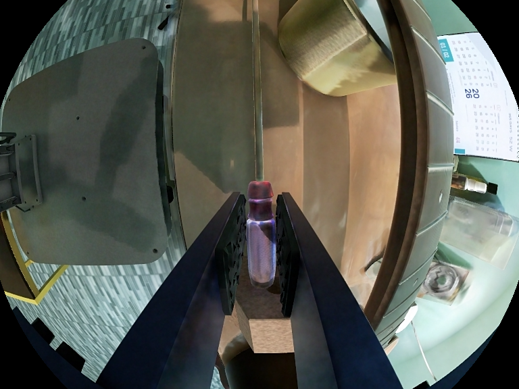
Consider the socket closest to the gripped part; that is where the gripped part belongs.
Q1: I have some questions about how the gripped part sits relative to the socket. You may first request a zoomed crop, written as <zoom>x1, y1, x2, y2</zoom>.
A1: <zoom>200, 180, 320, 300</zoom>
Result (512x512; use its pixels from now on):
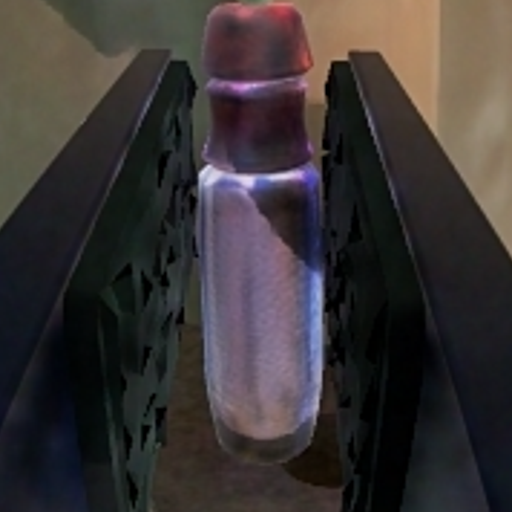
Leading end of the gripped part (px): (265, 443)
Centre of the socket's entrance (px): (334, 448)
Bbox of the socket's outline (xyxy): [277, 412, 392, 488]
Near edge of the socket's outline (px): (337, 488)
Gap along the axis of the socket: 2.1 mm
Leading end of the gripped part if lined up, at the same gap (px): (334, 437)
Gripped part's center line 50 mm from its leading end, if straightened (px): (243, 77)
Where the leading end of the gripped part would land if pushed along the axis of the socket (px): (266, 454)
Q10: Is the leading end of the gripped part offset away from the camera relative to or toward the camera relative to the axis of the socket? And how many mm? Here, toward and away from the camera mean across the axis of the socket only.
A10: Toward, 0.7 mm
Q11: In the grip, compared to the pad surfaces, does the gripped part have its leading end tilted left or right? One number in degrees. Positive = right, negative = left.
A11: 2
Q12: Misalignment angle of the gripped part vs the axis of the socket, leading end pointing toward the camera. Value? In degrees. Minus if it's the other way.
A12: 7
